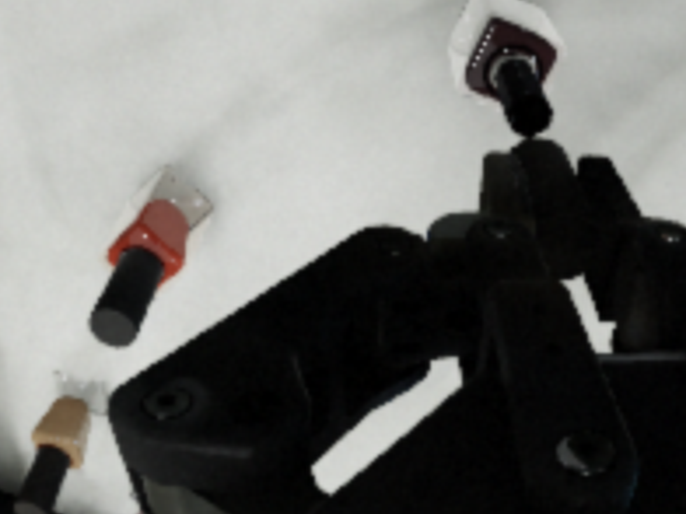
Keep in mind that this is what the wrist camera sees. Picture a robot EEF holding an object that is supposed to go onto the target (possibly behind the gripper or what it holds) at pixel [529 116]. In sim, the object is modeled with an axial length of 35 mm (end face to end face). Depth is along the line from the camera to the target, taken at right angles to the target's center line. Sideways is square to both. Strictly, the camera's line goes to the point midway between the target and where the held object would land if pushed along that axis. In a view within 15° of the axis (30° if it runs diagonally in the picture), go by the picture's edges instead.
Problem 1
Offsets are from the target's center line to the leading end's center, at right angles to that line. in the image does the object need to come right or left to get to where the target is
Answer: right
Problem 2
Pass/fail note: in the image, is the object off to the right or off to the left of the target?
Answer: Off to the left
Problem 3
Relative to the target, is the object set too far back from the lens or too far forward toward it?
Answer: Too far back from the lens, 3.3 mm.
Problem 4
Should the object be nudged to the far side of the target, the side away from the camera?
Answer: No
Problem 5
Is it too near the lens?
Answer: No
